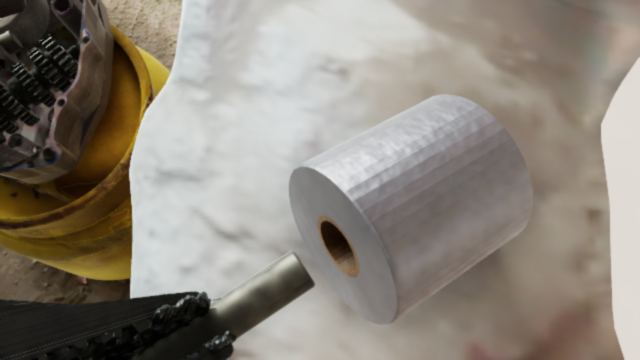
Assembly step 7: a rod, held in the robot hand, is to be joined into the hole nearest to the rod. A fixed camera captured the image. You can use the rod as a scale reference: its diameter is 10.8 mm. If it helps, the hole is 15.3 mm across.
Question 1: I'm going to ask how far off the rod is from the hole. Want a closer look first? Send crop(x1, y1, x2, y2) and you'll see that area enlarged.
crop(200, 120, 440, 360)
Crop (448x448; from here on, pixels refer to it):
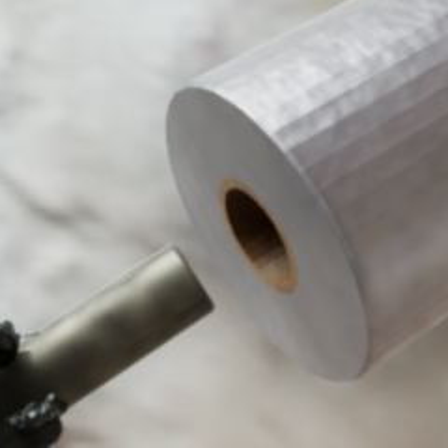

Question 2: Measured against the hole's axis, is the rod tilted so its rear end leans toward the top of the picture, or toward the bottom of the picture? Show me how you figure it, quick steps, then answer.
Leading end at [195, 274]
20 mm back along its center line: [70, 357]
If it were straight, that would be at [67, 351]
The difference has a component of 6.6 px toward the bottom of the picture
At about 7.66 px/mm, that's 6.6 / 7.66 = 0.9 mm
Its rear end leans asin(0.9 / 20) = 3° that way, so its leading end points toward the top of the picture
Answer: down

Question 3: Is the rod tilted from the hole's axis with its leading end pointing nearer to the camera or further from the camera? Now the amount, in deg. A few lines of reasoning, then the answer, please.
If it were straight, the rod would be seen about 73° from end-on
It's seen about 90° from end-on
Its rear end leans 90 - 73 = 17° further from the camera, so its leading end points nearer to the camera
Answer: 17° nearer
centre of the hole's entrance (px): [256, 236]
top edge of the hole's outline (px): [228, 189]
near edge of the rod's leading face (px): [195, 275]
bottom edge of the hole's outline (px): [285, 284]
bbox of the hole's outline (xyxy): [225, 188, 290, 284]
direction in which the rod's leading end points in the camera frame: [0.83, -0.54, 0.12]
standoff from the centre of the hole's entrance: 10.8 mm
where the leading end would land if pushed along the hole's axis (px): [258, 236]
